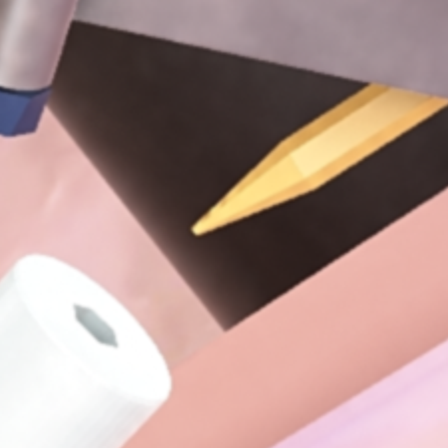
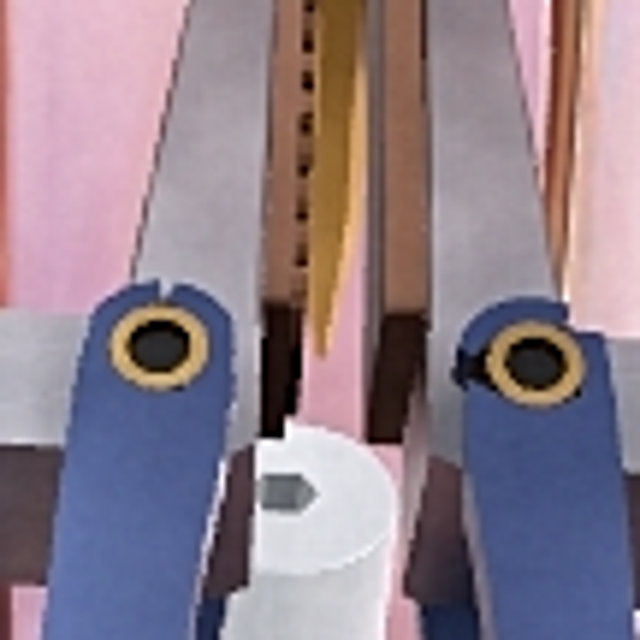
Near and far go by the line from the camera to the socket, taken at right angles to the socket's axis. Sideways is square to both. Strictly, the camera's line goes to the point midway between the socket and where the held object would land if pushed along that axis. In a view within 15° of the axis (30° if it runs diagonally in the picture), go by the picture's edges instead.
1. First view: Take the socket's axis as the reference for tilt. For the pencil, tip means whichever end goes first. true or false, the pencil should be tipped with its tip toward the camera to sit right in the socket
false
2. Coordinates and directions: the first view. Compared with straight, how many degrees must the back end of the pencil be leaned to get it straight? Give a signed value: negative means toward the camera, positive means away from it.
-7°
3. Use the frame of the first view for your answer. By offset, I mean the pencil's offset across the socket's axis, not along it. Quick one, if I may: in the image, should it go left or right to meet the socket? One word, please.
left
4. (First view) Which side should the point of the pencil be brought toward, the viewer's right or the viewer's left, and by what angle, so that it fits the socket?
The viewer's right, 14°
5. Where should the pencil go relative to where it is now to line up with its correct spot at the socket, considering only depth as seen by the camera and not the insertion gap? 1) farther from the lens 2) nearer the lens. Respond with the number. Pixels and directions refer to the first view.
1
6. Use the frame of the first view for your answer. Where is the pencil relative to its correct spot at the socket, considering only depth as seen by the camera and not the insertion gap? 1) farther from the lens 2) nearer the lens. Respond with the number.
2
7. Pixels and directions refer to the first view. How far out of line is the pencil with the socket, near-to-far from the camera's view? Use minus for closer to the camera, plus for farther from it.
-2.6 mm
